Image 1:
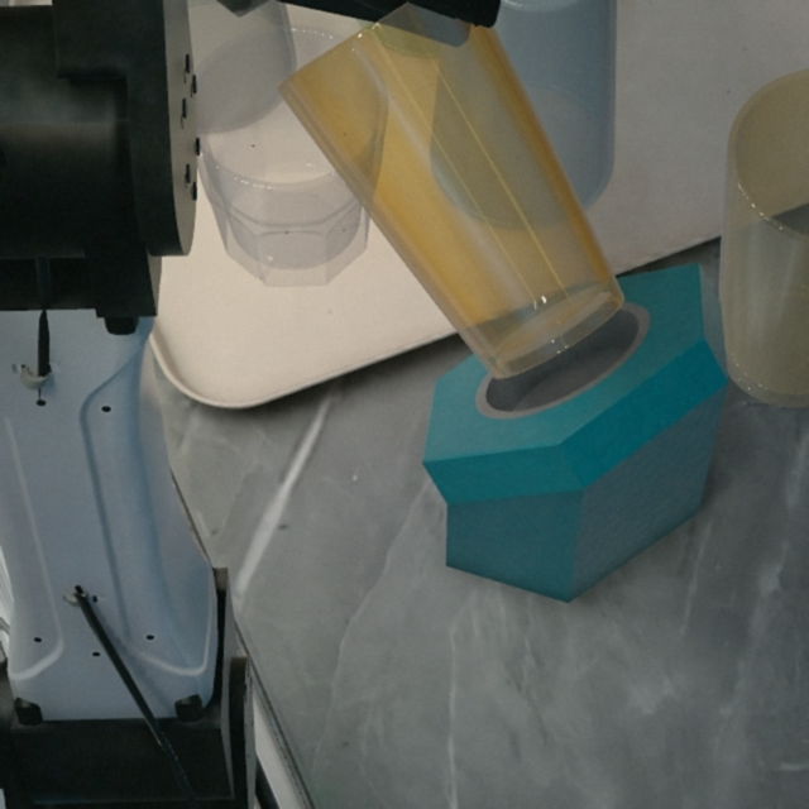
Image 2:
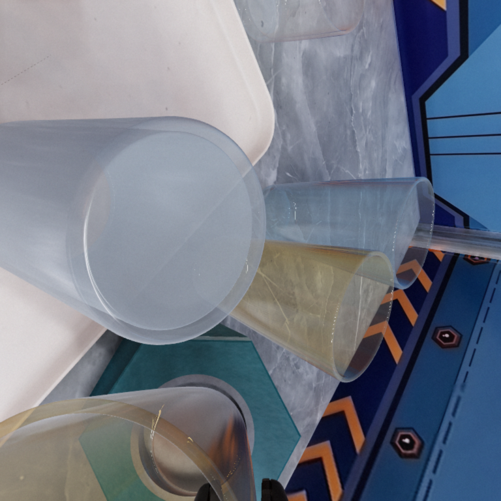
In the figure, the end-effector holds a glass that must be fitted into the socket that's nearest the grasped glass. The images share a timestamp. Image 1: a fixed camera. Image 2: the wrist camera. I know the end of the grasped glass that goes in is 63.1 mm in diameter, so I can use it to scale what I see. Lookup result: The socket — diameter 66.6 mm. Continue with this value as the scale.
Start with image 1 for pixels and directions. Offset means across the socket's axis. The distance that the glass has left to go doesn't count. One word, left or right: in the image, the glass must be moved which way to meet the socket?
left
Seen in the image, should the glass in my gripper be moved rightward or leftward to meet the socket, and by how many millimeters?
Leftward, 3 mm
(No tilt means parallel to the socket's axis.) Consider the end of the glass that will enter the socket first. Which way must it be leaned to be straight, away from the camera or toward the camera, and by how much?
Away from the camera, 13°
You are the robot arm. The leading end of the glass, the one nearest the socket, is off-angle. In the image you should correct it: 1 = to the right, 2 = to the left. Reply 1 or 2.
2
